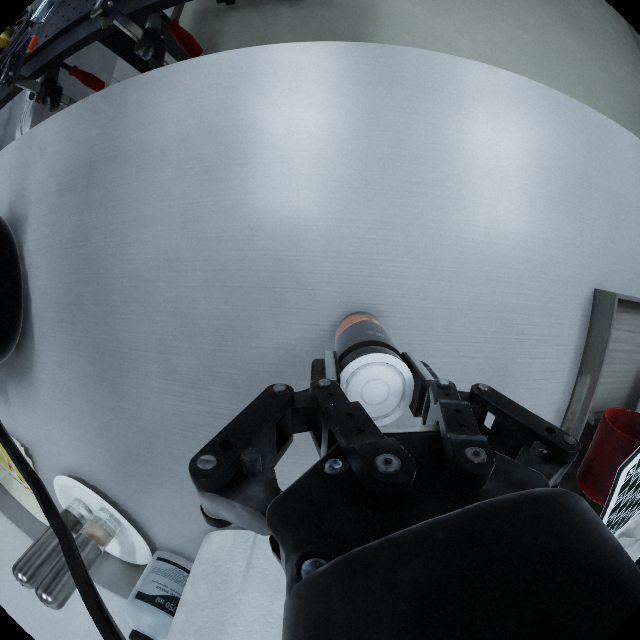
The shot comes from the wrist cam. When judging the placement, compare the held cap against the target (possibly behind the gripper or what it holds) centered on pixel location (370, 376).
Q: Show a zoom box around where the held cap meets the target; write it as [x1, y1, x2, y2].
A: [310, 330, 440, 460]
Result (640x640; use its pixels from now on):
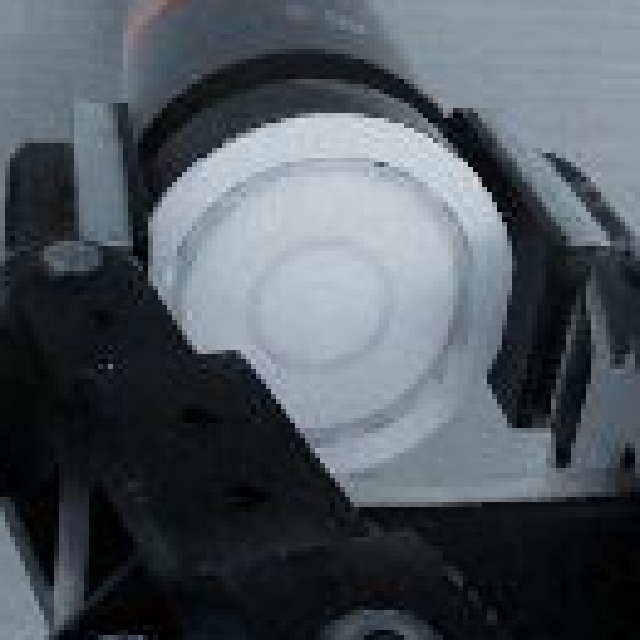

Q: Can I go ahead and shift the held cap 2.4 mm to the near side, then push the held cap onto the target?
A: No. Tilt the held cap's back end 4° left, pivoting on its leading end. Then make that move, and guide it straight on.

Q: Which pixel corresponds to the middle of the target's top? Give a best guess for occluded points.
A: (296, 227)

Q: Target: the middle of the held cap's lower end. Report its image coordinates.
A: (300, 259)

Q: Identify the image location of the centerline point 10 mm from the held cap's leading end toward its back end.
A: (317, 296)

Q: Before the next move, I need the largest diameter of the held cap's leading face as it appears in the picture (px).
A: 373

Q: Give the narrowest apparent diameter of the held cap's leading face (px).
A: 334

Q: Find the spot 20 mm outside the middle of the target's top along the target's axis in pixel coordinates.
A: (315, 308)

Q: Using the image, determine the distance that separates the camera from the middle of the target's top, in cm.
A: 16.1 cm

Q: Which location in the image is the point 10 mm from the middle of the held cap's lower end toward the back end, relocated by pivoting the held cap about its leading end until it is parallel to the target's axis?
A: (310, 299)

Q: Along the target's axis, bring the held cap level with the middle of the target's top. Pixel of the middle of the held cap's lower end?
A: (298, 247)

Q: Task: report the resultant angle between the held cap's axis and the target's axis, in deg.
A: 4
